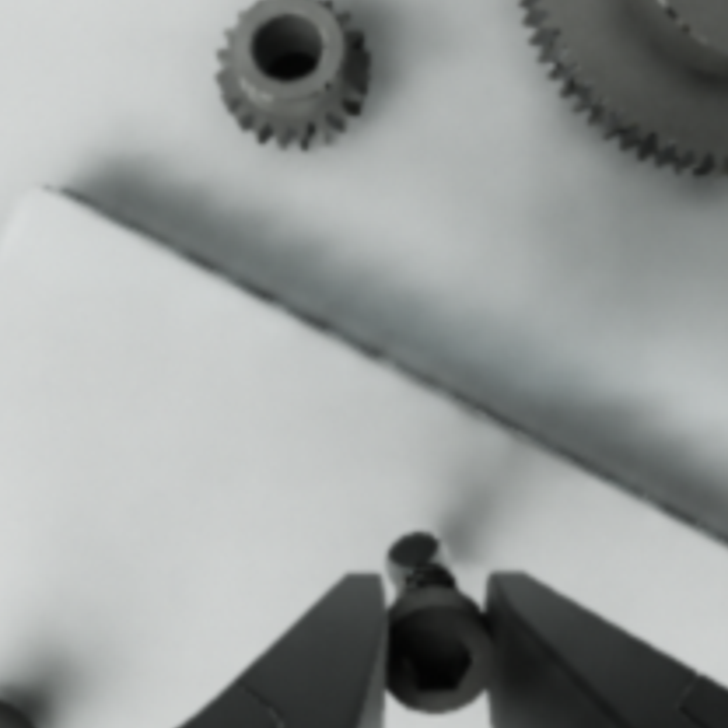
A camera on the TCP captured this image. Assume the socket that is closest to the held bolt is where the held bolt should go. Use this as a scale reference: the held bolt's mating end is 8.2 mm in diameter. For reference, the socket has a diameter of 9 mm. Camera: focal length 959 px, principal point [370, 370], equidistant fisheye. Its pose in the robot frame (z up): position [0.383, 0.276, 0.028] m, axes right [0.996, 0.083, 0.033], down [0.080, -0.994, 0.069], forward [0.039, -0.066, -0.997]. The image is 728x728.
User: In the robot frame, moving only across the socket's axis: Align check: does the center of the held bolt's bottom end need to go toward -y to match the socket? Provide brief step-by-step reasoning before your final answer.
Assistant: Move to the right ≈ 0.0 mm, along [0.93, 0.37, 0.00]
Move away from the viewer ≈ -1.9 mm, along [0.37, -0.93, 0.00]
y: 0.0 × 0.37 + -1.9 × -0.93 = 1.8 mm
=> No
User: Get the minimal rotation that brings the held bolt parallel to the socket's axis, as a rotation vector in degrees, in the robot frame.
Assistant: [1, 3, 0]
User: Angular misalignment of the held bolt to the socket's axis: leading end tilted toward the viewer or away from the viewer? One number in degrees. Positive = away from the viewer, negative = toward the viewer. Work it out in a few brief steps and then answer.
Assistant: Leading end at [426, 590]
20 mm back along its center line: [433, 637]
If it were straight, that would be at [442, 640]
The difference has a component of 5.8 px toward the viewer
At about 8.04 px/mm, that's 5.8 / 8.04 = 0.7 mm
Its rear end leans asin(0.7 / 20) = 2° that way, so its leading end points away from the viewer
=> 2
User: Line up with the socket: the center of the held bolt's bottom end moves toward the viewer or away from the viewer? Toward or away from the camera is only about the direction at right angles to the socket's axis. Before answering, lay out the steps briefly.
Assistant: Leading end at [426, 590], socket at [418, 563]
Gap along the axis ≈ 7.4 mm
Pushed straight in, it lands at [422, 575]
Its miss has a component of 12.5 px away from the viewer
Scale that way ≈ 6.7 px/mm
Offset = 12.5 / 6.7 = 1.9 mm
=> Toward
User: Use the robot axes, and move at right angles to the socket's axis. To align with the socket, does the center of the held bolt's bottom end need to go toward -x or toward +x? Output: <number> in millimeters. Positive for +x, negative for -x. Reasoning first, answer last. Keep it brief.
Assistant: Move to the right ≈ 0.0 mm, along [0.93, 0.37, 0.00]
Move away from the viewer ≈ -1.9 mm, along [0.37, -0.93, 0.00]
x: 0.0 × 0.93 + -1.9 × 0.37 = -0.7 mm
=> -0.7
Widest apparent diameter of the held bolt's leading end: 61 px
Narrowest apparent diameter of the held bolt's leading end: 57 px
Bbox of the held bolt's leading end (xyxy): [396, 561, 457, 619]
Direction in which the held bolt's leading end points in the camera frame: [0.02, -0.05, 1.00]
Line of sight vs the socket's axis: 16 deg
